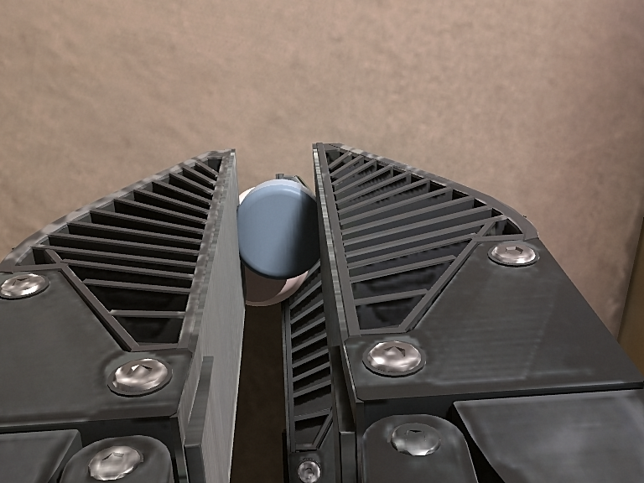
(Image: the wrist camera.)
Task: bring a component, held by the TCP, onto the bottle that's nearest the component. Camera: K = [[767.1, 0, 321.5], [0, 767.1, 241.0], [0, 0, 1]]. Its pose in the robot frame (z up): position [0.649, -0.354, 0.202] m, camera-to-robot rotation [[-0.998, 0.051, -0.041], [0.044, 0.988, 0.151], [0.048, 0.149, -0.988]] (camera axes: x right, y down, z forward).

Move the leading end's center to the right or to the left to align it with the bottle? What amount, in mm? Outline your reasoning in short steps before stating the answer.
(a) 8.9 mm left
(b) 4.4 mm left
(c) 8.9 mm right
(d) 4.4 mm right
Leading end at (280, 221), bottle at (256, 270)
Gap along the axis ≈ 1.0 mm
Pushed straight on, it lands at (280, 221)
Its miss has a component of 24.8 px to the right
Scale that way ≈ 5.63 px/mm
Offset = 24.8 / 5.63 = 4.4 mm
So: b

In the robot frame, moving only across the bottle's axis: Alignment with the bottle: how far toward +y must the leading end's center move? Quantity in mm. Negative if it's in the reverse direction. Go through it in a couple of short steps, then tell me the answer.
Move to the right ≈ -4.4 mm, along [-1.00, 0.04, 0.00]
Move toward the bottom of the picture ≈ 8.9 mm, along [0.04, 1.00, 0.00]
y: -4.4 × 0.04 + 8.9 × 1.0 = 8.7 mm
So: 8.7

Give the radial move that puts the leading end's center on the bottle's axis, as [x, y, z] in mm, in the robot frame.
[4.8, 8.7, 0.0]

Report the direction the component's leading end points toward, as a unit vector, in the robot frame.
[-0.01, 0.00, -1.00]

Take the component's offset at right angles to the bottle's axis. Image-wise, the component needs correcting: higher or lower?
Lower

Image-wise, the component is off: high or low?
High
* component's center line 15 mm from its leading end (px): (279, 233)
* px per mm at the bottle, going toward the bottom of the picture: 5.5
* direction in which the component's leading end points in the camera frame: [-0.04, -0.15, 0.99]
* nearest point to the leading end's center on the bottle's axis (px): (256, 271)
